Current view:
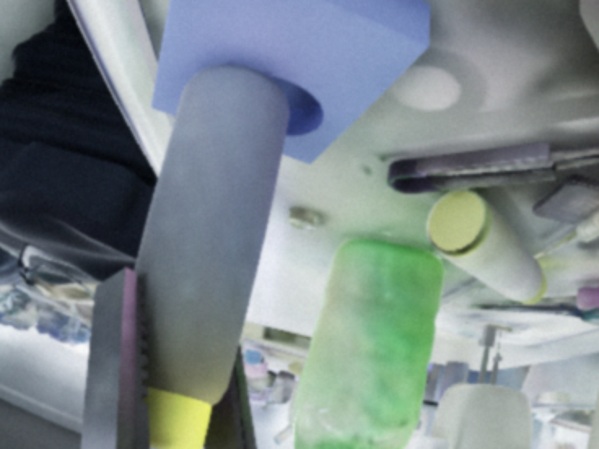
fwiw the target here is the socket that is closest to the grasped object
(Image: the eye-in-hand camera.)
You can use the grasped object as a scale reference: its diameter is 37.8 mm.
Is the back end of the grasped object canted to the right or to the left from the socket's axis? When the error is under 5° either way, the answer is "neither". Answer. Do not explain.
neither
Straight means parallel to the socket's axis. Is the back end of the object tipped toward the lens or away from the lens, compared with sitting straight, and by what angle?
Toward the lens, 9°
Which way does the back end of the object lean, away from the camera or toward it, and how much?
Toward the camera, 9 degrees.
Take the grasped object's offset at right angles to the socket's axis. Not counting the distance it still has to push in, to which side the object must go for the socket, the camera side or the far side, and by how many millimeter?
To the far side, 7.0 mm.
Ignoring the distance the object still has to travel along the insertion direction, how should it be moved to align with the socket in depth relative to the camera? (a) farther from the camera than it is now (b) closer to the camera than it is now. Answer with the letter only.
a
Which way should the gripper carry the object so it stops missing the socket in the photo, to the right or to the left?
It should carry it to the right.
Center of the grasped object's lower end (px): [237, 99]
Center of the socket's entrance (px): [270, 107]
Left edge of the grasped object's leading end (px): [186, 87]
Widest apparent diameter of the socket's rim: 109 px
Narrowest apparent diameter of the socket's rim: 57 px
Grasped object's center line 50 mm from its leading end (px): [206, 225]
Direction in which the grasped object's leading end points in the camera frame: [0.21, -0.83, 0.52]
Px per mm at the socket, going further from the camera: 1.4
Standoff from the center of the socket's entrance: 4.9 mm
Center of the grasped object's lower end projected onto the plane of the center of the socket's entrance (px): [240, 88]
